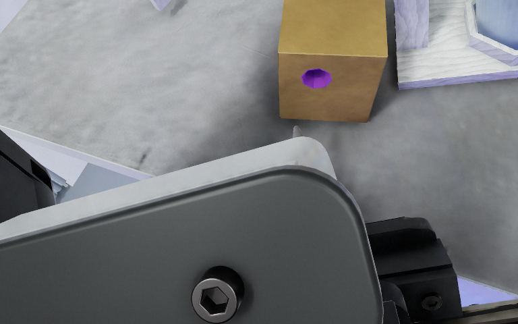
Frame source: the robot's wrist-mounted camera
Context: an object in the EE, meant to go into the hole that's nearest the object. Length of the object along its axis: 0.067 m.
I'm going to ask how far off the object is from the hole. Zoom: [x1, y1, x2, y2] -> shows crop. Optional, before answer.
[250, 40, 350, 140]
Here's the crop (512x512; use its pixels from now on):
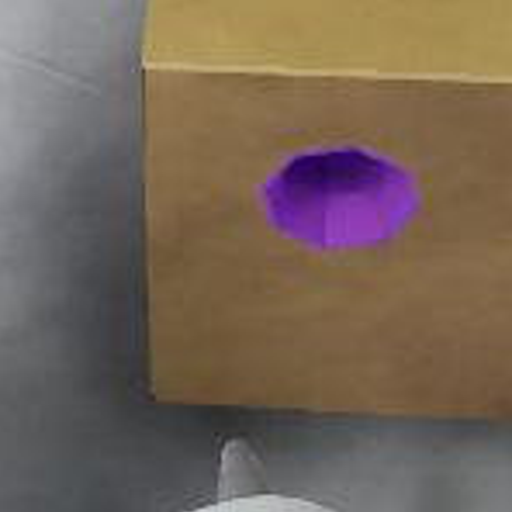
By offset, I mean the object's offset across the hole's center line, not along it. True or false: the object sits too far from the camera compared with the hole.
True
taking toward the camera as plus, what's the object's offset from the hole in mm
-9.5 mm
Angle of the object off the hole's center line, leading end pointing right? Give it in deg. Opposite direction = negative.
-11.8
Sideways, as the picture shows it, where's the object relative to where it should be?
Too far left
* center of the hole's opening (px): [339, 199]
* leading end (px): [235, 444]
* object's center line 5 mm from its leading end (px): [241, 481]
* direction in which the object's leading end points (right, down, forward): [-0.09, -0.85, 0.52]
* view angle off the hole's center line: 49.7 degrees
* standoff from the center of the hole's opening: 2.74 cm
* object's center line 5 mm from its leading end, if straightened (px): [232, 482]
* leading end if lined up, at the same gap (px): [328, 400]
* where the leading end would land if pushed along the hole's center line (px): [251, 249]
